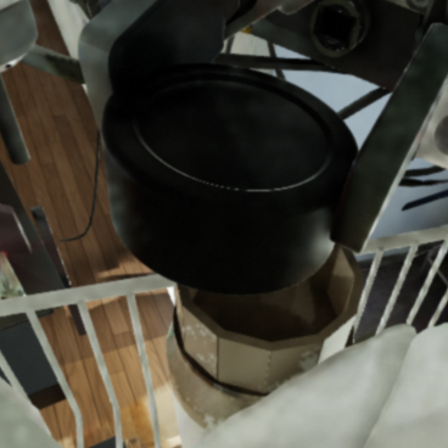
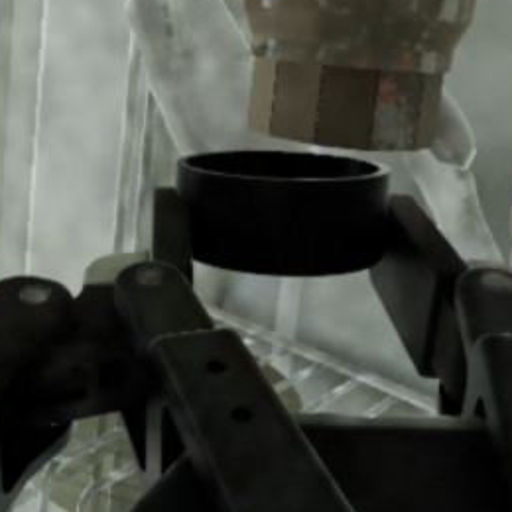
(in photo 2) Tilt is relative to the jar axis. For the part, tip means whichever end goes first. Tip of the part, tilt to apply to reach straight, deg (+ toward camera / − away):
3.0°
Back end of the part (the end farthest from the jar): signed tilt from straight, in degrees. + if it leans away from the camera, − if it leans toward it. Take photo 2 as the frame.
-3.0°
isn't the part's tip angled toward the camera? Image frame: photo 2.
no
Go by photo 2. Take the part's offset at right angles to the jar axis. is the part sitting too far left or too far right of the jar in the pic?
too far left
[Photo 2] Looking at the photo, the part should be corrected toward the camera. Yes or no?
No
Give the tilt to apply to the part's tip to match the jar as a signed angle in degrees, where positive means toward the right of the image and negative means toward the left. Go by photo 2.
+4.8°
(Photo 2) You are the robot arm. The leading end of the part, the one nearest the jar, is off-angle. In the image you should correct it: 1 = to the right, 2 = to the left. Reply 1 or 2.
1
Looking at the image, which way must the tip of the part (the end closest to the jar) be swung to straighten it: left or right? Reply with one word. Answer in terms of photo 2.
right
